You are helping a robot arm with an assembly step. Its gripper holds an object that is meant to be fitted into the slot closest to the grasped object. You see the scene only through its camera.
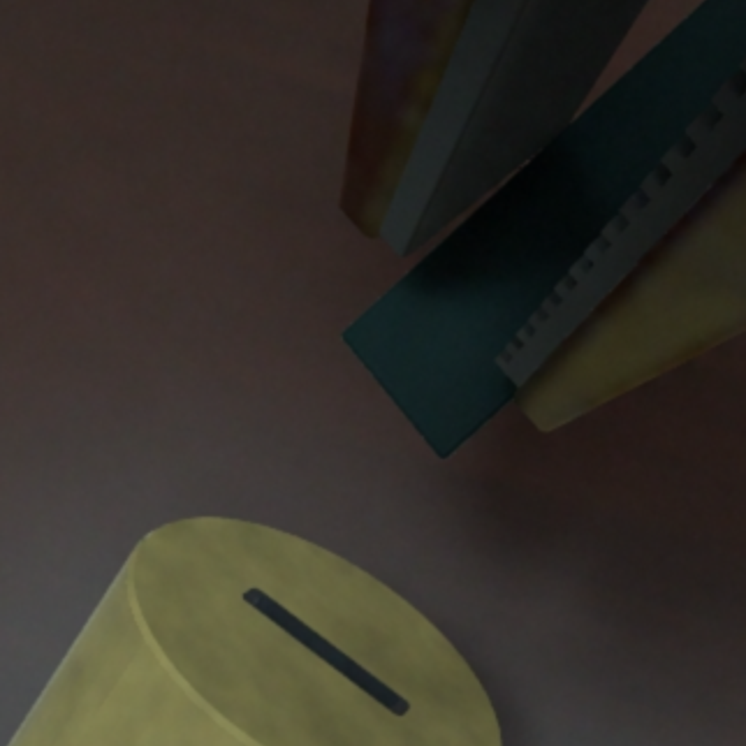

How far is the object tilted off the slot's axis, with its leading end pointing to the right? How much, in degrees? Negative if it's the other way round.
-13
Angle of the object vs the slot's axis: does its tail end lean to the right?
yes
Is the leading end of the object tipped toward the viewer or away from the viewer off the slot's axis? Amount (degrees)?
toward, 8 degrees
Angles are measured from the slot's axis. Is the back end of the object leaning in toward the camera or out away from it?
away
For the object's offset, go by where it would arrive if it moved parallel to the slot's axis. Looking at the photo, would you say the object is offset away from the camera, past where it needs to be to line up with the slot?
No
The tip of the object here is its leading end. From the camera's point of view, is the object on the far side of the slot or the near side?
The near side
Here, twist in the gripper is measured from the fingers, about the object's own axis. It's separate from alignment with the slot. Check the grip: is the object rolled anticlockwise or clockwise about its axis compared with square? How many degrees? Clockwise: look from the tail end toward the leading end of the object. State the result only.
clockwise, 14 degrees
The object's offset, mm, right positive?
-8.5 mm
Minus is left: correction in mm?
8.5 mm
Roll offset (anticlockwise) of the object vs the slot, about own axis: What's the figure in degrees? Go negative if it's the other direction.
-11
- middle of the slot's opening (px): (326, 651)
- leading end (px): (391, 398)
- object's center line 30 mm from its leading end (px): (634, 177)
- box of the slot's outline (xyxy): [250, 593, 401, 709]
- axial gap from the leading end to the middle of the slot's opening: 26.2 mm
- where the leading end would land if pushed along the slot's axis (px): (246, 612)
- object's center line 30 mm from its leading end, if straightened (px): (574, 126)
